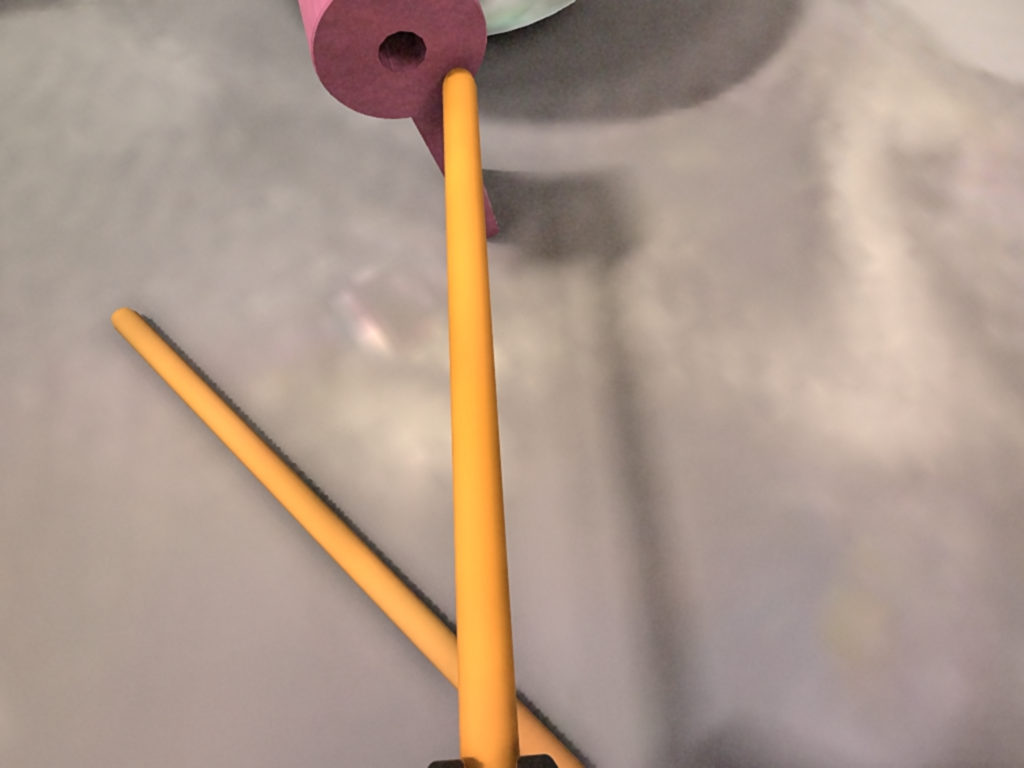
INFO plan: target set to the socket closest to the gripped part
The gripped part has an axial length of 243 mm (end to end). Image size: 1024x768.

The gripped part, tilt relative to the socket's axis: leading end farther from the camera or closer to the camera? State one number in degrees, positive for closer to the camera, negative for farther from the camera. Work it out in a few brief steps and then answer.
If it were straight, the gripped part would be seen about 45° from end-on
It's seen about 41° from end-on
Its rear end leans 45 - 41 = 4° closer to the camera, so its leading end points farther from the camera
So: -4
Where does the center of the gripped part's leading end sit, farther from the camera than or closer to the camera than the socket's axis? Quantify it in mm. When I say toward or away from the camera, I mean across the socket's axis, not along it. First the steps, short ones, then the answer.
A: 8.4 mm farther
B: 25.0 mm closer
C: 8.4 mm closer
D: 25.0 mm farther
Leading end at (459, 79), socket at (402, 52)
Gap along the axis ≈ 1.7 mm
Pushed straight in, it lands at (457, 72)
Its miss has a component of 36.2 px farther from the camera
Scale that way ≈ 4.3 px/mm
Offset = 36.2 / 4.3 = 8.4 mm
So: A
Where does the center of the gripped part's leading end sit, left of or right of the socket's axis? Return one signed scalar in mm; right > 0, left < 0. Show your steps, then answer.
Leading end at (459, 79), socket at (402, 52)
Gap along the axis ≈ 1.7 mm
Pushed straight in, it lands at (457, 72)
Its miss has a component of 45.9 px right
Scale that way ≈ 5.26 px/mm
Offset = 45.9 / 5.26 = 8.7 mm
So: 8.7
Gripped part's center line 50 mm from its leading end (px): (469, 300)
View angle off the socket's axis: 42°
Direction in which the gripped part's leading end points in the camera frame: [-0.07, -0.92, 0.40]
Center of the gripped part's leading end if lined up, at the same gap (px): (404, 59)
